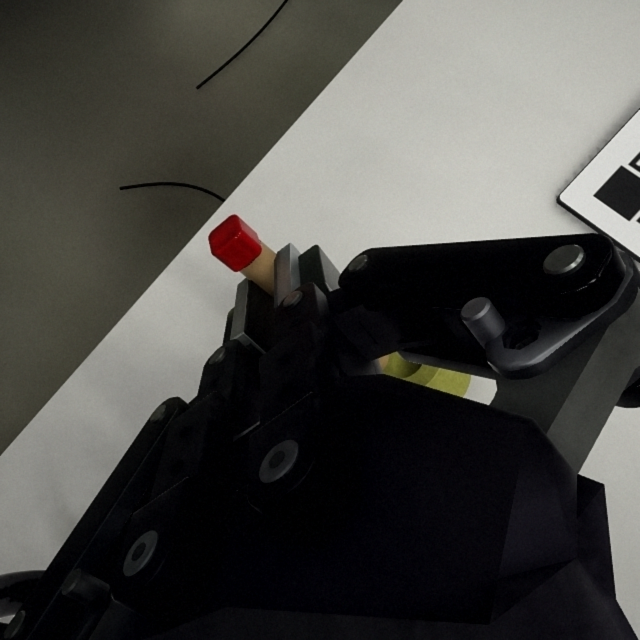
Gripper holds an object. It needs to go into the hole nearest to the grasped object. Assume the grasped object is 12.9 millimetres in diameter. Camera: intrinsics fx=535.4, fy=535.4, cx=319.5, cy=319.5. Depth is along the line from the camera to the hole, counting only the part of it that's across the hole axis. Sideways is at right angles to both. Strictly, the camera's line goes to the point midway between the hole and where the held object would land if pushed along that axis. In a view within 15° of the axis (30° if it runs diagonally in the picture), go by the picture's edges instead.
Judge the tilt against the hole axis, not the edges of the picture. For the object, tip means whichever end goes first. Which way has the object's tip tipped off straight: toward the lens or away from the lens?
Away from the lens, by 11°.

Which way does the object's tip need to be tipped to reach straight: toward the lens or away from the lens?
Toward the lens, by 11°.
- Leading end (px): [373, 360]
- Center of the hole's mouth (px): [407, 360]
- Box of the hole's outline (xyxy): [391, 342, 425, 378]
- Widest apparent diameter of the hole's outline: 41 px
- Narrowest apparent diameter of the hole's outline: 27 px
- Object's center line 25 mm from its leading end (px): [338, 330]
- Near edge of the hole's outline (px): [419, 369]
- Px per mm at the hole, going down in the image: 2.5
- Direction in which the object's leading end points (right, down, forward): [0.56, 0.47, 0.68]
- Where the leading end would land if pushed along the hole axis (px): [394, 377]
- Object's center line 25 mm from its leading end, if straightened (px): [331, 325]
